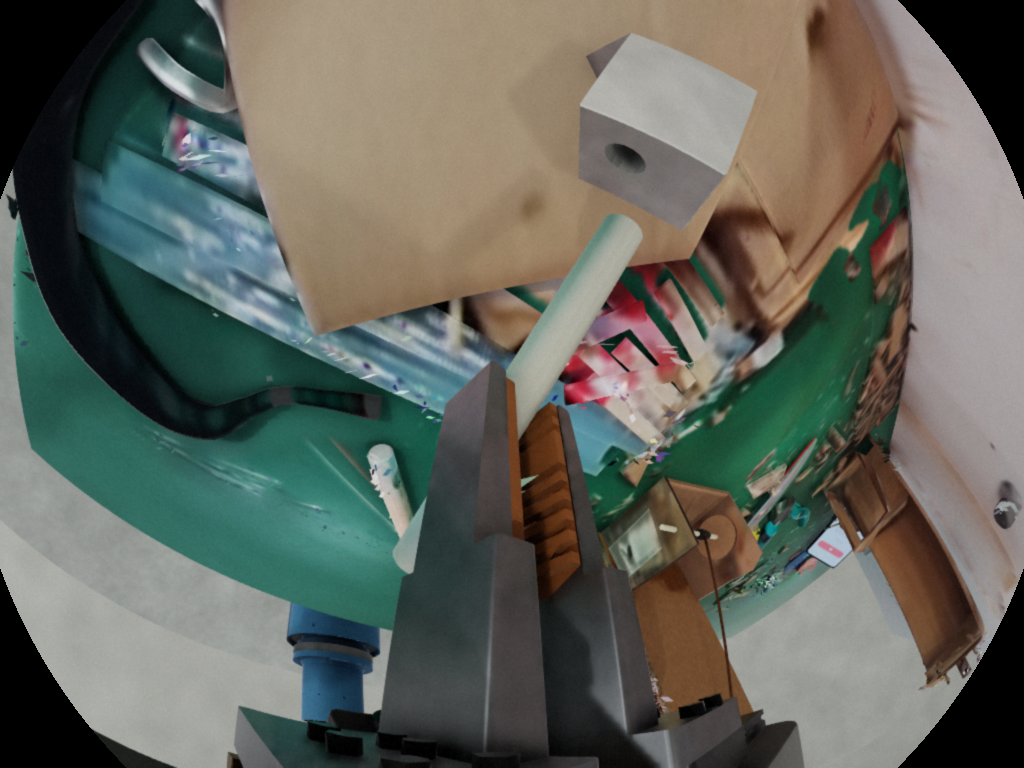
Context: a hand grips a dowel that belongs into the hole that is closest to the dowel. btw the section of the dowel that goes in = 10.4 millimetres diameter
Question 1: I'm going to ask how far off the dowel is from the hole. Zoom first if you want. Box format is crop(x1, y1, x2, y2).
crop(460, 100, 770, 410)
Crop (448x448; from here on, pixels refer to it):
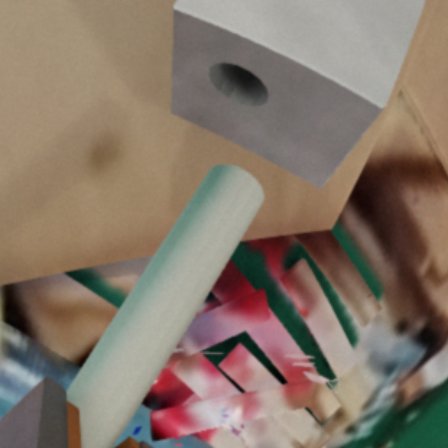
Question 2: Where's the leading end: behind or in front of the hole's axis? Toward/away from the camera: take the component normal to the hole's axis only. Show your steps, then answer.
Leading end at [239, 181], hole at [238, 85]
Gap along the axis ≈ 15.0 mm
Pushed straight in, it lands at [272, 118]
Its miss has a component of 12.6 px away from the viewer
Scale that way ≈ 2.87 px/mm
Offset = 12.6 / 2.87 = 4.4 mm
So: behind
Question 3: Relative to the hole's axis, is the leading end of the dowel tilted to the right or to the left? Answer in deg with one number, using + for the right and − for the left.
4
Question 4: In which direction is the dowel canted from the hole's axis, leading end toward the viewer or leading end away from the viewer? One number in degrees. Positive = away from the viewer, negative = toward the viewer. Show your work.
If it were straight, the dowel would be seen about 66° from end-on
It's seen about 59° from end-on
Its tail end leans 66 - 59 = 7° toward the viewer, so its leading end points away from the viewer
So: 7
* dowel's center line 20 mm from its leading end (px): [182, 272]
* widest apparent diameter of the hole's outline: 67 px
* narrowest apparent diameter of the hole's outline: 33 px
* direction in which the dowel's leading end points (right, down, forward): [0.54, -0.84, 0.03]
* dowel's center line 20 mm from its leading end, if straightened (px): [186, 279]
